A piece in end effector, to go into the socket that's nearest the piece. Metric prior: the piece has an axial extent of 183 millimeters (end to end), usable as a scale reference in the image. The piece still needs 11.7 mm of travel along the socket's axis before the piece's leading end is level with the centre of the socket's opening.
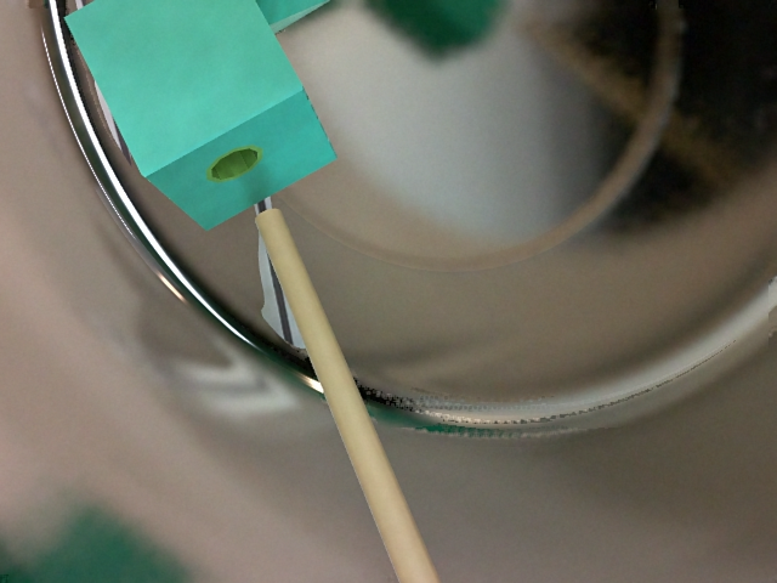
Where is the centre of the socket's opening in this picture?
(234,164)

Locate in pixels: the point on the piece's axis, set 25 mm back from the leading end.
(326,357)

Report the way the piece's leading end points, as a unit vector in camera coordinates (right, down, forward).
[-0.39, -0.85, 0.35]

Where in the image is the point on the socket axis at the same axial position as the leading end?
(266,224)

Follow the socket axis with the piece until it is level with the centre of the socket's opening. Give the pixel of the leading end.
(235,155)

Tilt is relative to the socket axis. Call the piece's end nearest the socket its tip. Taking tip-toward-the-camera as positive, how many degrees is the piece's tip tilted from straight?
-6 degrees

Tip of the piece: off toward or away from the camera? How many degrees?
Away, 6°

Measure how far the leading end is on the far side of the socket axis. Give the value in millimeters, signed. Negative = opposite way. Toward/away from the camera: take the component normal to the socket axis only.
-2.8

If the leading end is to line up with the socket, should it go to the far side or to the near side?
Far side

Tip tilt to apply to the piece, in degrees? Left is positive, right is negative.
+5°

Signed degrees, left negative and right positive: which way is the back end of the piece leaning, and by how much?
-5°

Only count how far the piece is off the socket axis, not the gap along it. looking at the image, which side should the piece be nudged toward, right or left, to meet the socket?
left

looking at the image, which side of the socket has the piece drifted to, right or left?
right
